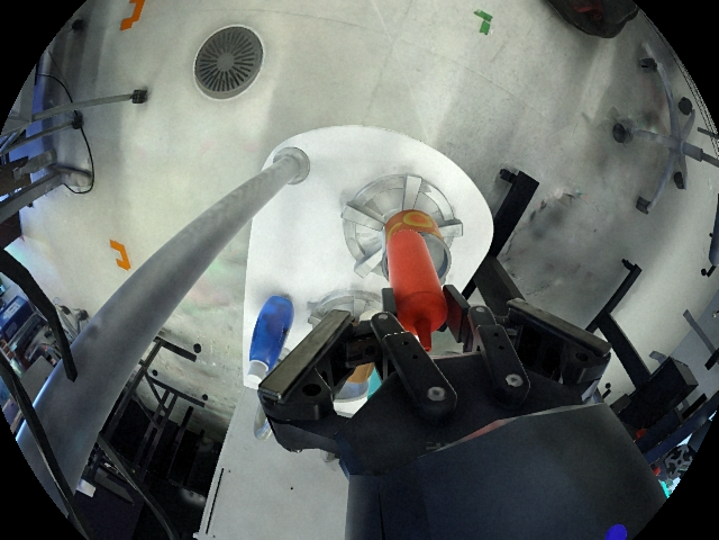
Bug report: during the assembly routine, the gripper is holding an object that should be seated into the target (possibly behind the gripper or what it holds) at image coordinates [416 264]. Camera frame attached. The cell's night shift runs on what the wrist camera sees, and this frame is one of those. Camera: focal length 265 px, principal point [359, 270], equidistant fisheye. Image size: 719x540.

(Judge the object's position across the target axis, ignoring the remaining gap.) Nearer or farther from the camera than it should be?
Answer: nearer
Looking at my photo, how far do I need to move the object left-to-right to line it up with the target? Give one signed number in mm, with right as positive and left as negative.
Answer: +6 mm
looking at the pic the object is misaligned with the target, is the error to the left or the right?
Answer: to the left
